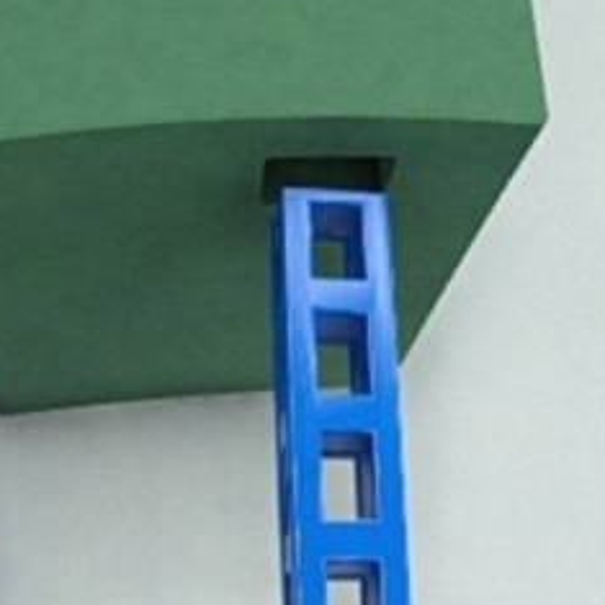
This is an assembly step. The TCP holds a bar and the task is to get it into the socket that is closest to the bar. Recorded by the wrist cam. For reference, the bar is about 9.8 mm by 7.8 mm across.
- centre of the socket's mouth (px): (325, 180)
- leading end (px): (327, 208)
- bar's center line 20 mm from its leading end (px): (335, 394)
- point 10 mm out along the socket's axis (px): (332, 270)
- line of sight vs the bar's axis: 58.7°

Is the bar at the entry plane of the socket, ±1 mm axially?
no
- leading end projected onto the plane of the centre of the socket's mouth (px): (324, 174)

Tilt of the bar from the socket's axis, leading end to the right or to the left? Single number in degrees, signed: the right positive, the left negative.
1.5

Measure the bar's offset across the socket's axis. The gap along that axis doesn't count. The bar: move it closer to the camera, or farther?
Farther

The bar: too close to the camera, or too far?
Too close

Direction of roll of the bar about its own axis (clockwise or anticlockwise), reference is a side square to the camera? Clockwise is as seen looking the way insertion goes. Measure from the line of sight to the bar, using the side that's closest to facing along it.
clockwise

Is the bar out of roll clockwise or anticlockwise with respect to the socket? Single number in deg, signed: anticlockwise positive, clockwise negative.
-4.3

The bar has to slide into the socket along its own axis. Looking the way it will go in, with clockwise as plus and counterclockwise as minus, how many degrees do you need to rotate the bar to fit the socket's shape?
-4.3°

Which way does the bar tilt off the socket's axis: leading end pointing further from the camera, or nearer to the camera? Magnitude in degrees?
4.9° further

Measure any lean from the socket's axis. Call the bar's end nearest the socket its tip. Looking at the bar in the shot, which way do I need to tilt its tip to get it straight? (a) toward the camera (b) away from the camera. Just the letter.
a
